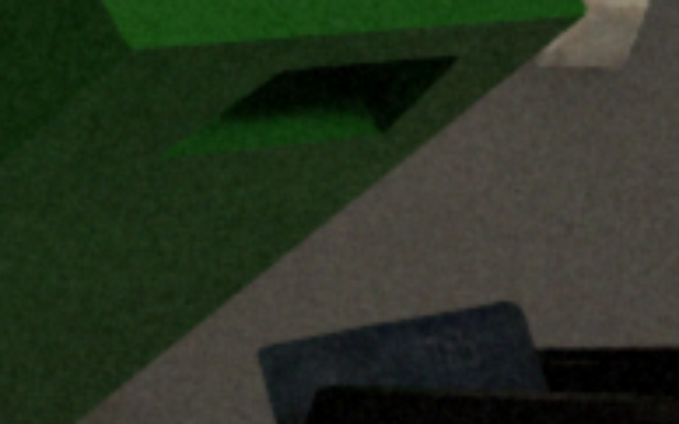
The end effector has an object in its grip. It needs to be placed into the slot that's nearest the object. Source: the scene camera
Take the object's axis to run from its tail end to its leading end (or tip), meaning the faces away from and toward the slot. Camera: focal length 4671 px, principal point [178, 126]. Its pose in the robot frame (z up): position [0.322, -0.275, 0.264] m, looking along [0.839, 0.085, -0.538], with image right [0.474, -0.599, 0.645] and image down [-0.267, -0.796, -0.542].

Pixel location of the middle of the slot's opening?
[323, 105]
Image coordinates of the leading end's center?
[399, 316]
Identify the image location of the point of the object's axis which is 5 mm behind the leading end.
[415, 376]
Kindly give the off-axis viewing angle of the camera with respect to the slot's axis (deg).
74 degrees
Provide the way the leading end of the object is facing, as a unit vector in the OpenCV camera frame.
[-0.25, -0.96, 0.10]
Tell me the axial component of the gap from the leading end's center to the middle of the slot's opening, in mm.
15 mm
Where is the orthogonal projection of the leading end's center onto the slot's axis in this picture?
[414, 266]
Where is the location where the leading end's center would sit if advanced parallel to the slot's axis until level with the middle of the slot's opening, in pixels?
[312, 160]
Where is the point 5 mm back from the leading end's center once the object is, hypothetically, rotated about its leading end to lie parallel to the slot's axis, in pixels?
[429, 369]
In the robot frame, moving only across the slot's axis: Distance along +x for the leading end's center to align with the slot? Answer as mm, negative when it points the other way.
-9
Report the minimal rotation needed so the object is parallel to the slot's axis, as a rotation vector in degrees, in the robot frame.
[-17, 4, 0]
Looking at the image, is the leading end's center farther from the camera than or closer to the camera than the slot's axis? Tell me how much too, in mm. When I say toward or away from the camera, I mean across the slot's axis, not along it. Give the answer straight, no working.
farther, 12 mm
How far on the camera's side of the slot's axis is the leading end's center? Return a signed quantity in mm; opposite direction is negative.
-12
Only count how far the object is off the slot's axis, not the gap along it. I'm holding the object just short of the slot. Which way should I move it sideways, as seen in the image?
Right.
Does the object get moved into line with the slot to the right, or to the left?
right
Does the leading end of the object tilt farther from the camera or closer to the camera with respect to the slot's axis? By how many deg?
closer, 10 degrees
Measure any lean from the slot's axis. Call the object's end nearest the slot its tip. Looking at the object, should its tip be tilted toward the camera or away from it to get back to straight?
away
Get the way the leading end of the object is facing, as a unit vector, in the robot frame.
[0.23, 0.92, 0.31]
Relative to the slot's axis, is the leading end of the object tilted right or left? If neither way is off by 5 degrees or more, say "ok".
right
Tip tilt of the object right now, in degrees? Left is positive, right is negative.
-15°
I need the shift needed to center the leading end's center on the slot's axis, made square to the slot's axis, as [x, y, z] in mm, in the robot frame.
[-8.6, 2.2, 9.2]
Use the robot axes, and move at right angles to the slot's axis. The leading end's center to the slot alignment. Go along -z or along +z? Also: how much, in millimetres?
+z, 9 mm
